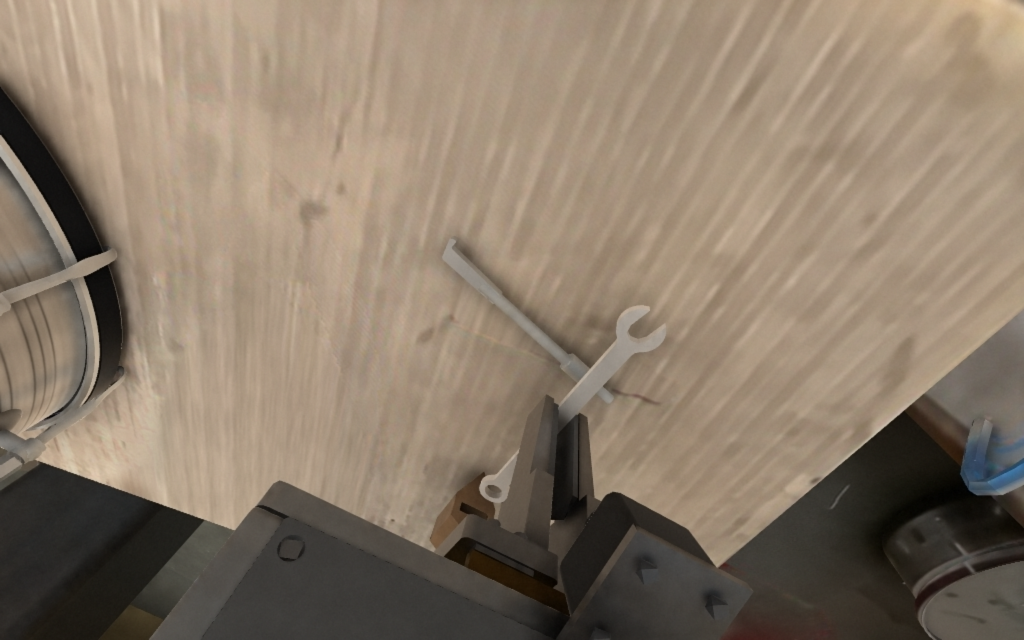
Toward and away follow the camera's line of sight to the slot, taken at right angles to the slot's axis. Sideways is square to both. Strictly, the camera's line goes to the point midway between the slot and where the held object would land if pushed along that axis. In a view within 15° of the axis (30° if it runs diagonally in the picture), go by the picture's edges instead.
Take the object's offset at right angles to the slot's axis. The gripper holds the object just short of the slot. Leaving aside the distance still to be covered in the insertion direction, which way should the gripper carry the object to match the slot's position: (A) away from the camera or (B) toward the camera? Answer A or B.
A
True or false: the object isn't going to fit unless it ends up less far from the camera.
False
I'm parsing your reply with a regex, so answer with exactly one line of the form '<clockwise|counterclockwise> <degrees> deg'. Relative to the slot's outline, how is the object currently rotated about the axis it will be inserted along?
clockwise 7 deg
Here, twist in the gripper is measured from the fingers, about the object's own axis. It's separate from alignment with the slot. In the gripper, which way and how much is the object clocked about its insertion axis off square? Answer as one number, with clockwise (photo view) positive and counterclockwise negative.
7°
